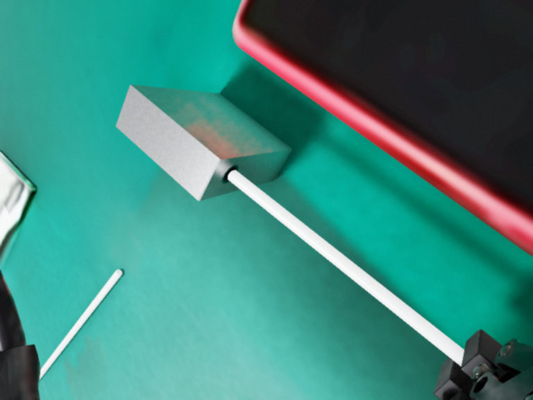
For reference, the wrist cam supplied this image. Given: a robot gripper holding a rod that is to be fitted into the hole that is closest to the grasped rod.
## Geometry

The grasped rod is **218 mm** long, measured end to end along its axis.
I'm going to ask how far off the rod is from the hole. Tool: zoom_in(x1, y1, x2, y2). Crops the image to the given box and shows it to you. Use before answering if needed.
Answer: zoom_in(170, 120, 270, 220)
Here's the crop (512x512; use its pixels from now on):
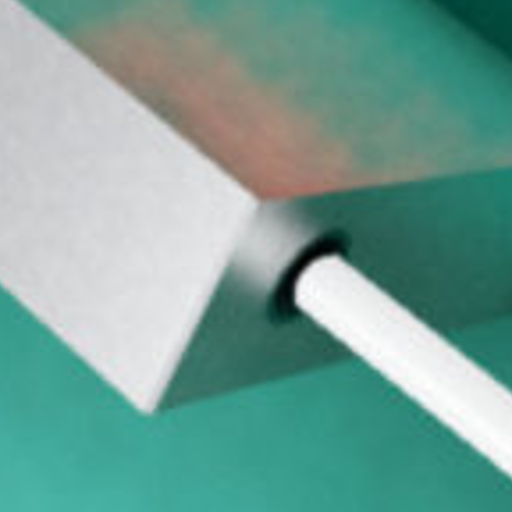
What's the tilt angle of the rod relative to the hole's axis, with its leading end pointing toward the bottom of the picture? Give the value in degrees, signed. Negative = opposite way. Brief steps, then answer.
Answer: Leading end at x=311, y=276
10 mm back along its center line: x=411, y=355
If it were straight, that would be at x=408, y=357
The difference has a component of 3.4 px toward the top of the picture
At about 13.76 px/mm, that's 3.4 / 13.76 = 0.2 mm
Its back end leans asin(0.2 / 10) = 1° that way, so its leading end points toward the bottom of the picture
Answer: 1
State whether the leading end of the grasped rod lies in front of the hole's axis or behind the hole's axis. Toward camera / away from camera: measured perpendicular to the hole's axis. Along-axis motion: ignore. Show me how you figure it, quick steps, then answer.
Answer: Leading end at x=311, y=276, hole at x=308, y=277
Gap along the axis ≈ 1.3 mm
Pushed straight in, it lands at x=299, y=266
Its miss has a component of 13.9 px toward the viewer
Scale that way ≈ 5.57 px/mm
Offset = 13.9 / 5.57 = 2.5 mm
Answer: In front
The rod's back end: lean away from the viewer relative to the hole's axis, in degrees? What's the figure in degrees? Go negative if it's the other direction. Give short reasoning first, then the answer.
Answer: Leading end at x=311, y=276
10 mm back along its center line: x=411, y=355
If it were straight, that would be at x=408, y=357
The difference has a component of 0.7 px away from the viewer
At about 4.85 px/mm, that's 0.7 / 4.85 = 0.1 mm
Its back end leans asin(0.1 / 10) = 1° that way, so its leading end points toward the viewer
Answer: 1
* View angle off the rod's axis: 67 degrees
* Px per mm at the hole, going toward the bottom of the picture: 13.2
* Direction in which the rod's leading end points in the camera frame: [-0.75, -0.59, 0.29]
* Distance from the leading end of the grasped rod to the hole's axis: 2.5 mm
